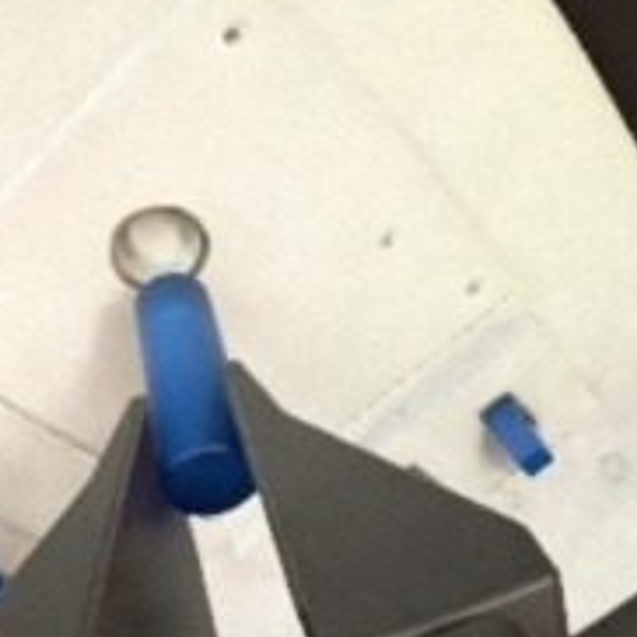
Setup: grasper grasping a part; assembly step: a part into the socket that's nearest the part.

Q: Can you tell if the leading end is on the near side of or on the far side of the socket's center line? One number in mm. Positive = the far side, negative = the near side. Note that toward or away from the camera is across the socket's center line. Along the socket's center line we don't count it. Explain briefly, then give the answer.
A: Leading end at (171, 304), socket at (158, 249)
Gap along the axis ≈ 18.8 mm
Pushed straight in, it lands at (161, 256)
Its miss has a component of 7.1 px to the far side
Scale that way ≈ 3.9 px/mm
Offset = 7.1 / 3.9 = 1.8 mm
So: 1.8
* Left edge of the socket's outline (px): (116, 259)
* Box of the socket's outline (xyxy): [115, 212, 200, 285]
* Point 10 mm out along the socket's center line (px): (163, 274)
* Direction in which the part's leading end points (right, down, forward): [-0.12, -0.64, 0.76]
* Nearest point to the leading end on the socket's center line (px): (168, 297)
